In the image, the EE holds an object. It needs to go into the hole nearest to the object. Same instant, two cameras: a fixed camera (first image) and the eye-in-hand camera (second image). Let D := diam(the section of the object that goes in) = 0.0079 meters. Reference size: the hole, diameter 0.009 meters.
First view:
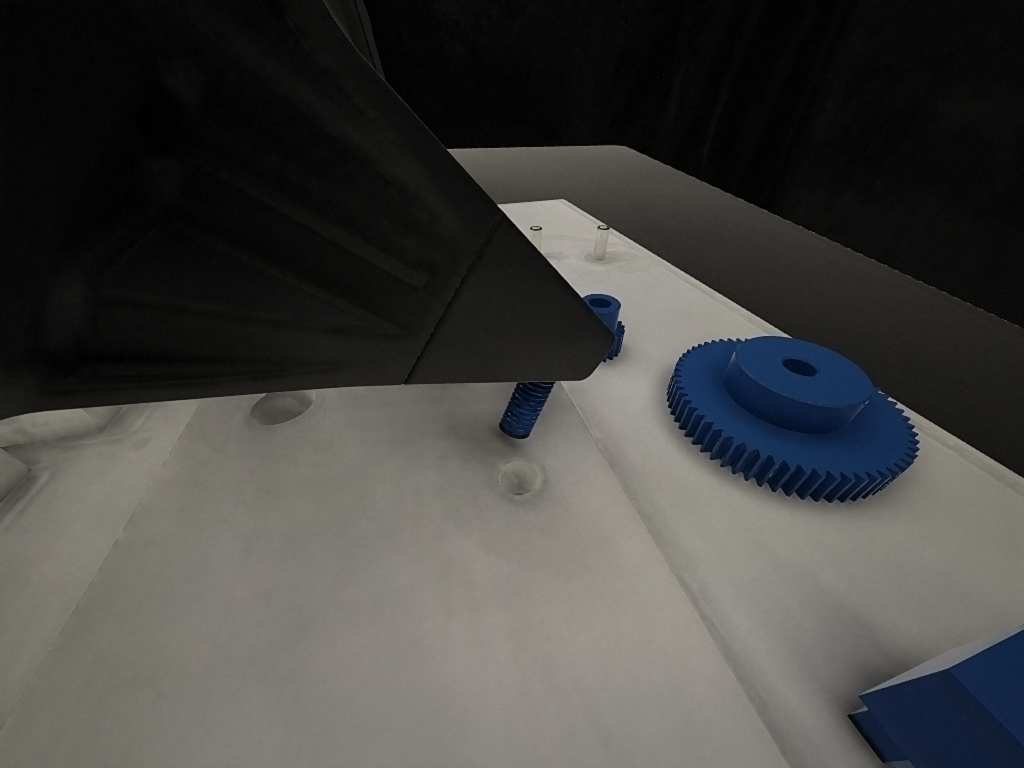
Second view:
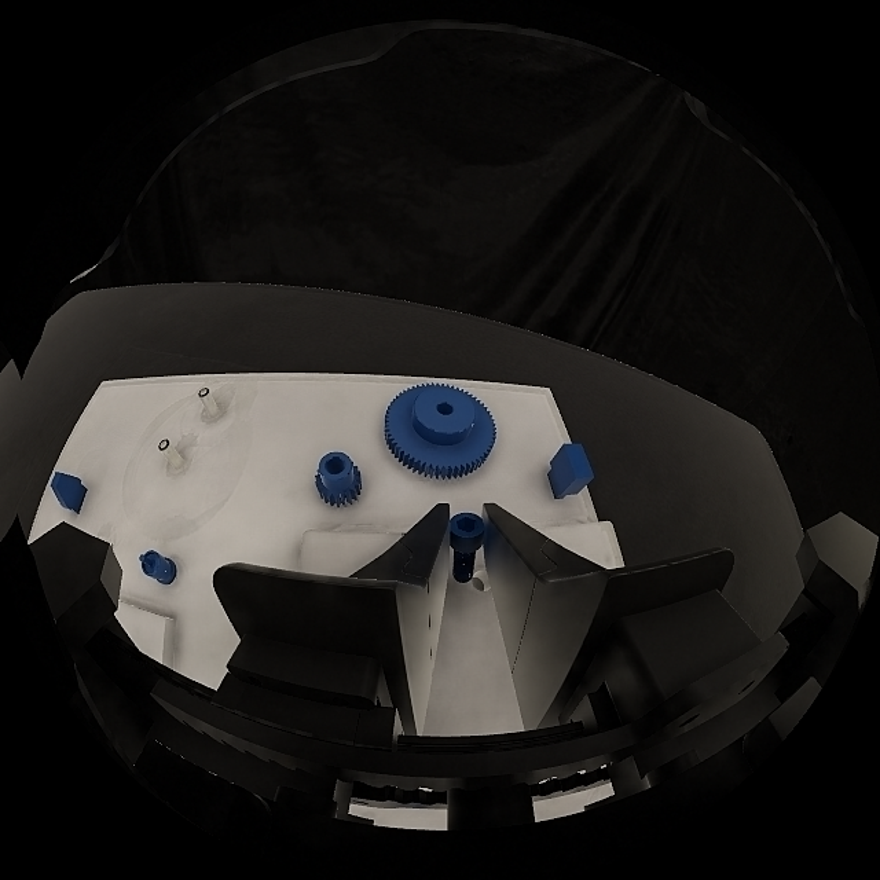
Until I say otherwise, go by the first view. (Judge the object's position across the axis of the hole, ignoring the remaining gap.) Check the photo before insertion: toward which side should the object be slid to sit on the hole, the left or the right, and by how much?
The right, 0.8 mm
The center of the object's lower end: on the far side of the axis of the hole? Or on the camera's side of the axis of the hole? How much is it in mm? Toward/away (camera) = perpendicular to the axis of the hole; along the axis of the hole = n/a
9.8 mm to the far side
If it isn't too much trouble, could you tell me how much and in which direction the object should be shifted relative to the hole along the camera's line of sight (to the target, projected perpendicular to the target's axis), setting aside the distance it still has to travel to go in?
9.8 mm toward the camera
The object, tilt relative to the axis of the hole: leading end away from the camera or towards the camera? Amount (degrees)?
13.5 degrees towards
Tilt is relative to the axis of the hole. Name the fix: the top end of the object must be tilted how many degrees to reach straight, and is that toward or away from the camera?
13.5 degrees toward the camera
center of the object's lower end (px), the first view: (514,429)
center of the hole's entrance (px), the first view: (518,477)
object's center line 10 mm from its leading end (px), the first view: (529,395)
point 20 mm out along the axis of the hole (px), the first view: (518,416)
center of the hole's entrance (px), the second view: (482,580)
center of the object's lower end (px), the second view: (462,574)
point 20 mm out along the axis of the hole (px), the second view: (498,568)
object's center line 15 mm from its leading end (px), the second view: (464,549)
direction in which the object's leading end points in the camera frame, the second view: [0.00, 0.88, 0.47]
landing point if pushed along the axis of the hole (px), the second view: (459,578)
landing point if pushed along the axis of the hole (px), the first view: (514,444)
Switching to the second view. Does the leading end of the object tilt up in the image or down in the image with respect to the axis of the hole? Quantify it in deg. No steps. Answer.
24.0 degrees down
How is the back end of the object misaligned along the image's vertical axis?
Tilted up
